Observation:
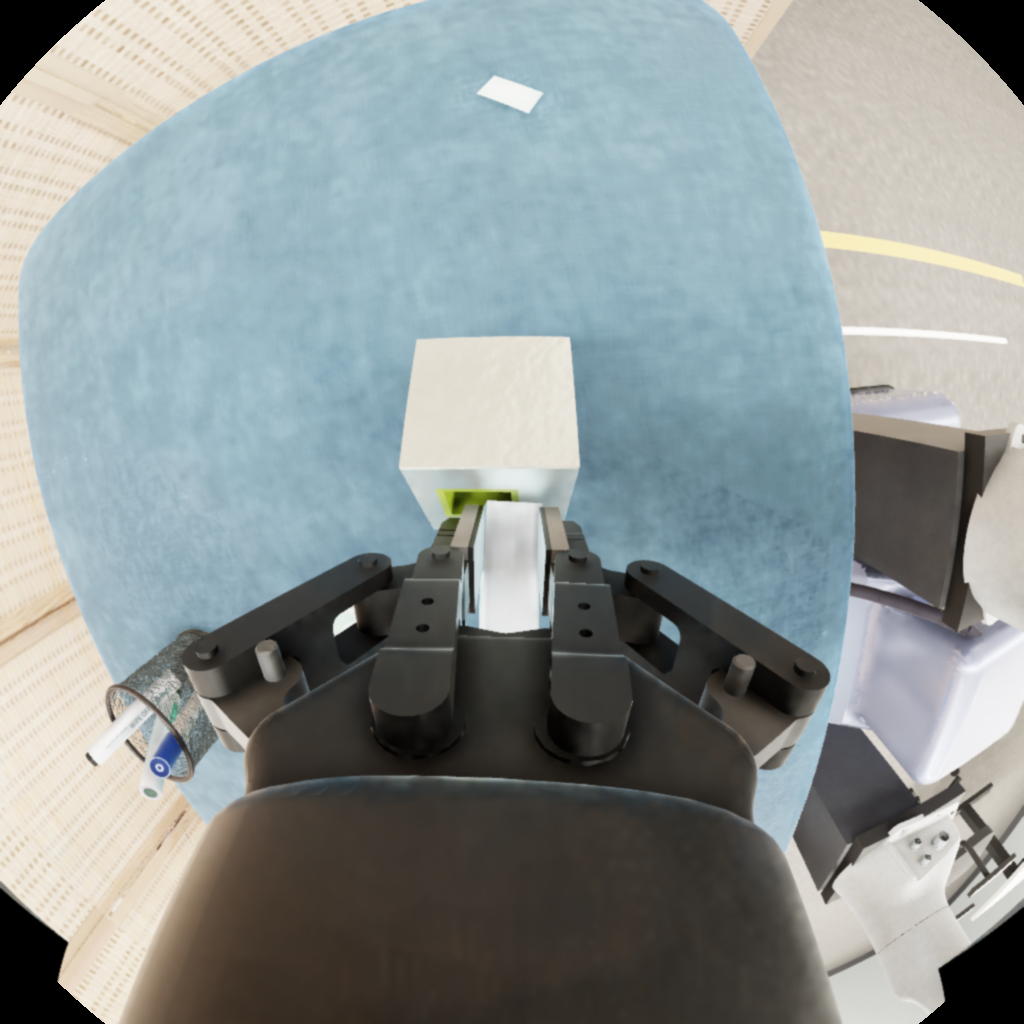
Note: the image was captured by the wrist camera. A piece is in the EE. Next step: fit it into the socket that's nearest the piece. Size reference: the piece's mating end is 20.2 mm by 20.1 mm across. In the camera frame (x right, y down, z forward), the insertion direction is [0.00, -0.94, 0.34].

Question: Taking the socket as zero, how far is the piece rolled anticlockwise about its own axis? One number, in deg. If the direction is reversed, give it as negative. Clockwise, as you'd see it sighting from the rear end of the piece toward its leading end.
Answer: -9
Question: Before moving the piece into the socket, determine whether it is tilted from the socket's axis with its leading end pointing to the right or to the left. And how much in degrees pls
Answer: 0 degrees
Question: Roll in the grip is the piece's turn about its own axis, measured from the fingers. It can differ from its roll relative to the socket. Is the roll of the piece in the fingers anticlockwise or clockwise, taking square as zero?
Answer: clockwise
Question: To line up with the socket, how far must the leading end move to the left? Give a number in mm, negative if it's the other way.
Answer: 11
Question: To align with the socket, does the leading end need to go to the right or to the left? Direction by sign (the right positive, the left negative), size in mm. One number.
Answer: -11
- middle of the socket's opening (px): x=479, y=503
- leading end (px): x=510, y=507
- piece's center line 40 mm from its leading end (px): x=510, y=616
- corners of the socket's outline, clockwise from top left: x=442, y=491, x=511, y=491, x=512, y=514, x=452, y=514
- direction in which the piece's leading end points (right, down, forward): [0.00, -0.94, 0.35]
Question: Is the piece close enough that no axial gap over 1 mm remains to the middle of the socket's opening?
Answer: yes
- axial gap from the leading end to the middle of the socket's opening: 1 mm
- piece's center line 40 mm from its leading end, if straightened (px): x=510, y=616
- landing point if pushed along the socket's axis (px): x=510, y=505
